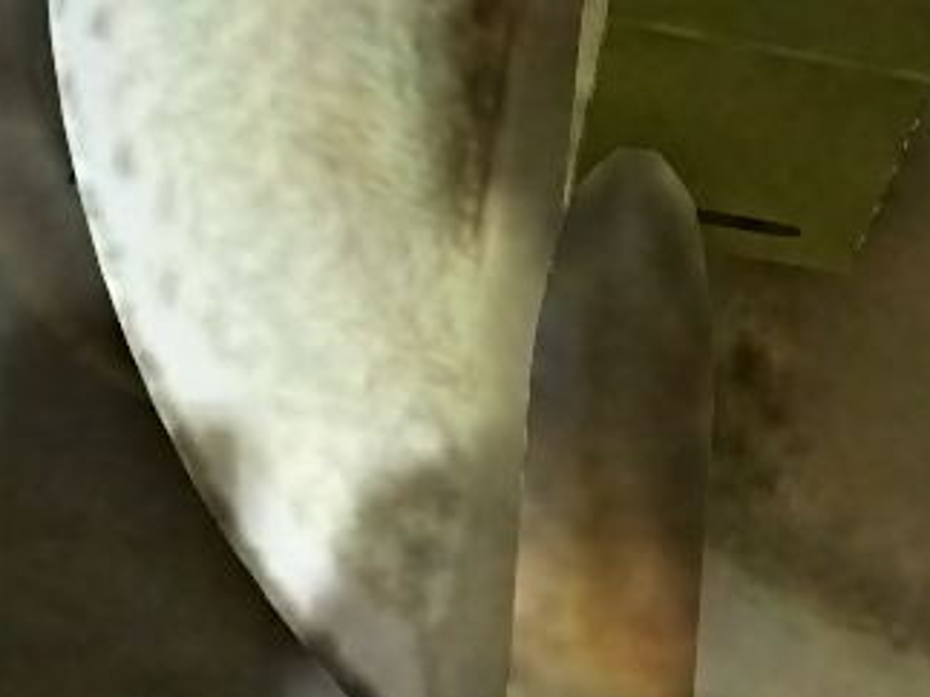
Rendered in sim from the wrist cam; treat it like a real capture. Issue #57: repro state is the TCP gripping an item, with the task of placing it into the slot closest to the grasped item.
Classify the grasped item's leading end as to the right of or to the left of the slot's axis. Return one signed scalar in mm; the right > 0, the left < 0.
-8.5
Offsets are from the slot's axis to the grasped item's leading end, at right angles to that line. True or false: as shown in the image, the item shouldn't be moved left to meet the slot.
True
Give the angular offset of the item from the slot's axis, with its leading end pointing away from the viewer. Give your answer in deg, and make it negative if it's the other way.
-21
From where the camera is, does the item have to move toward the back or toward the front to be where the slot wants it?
back
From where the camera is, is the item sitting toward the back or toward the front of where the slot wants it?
front
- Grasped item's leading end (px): (639, 149)
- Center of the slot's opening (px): (717, 218)
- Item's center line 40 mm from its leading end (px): (605, 565)
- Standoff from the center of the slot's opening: 10.8 mm
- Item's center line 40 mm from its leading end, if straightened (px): (610, 507)
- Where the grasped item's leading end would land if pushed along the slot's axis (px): (645, 64)
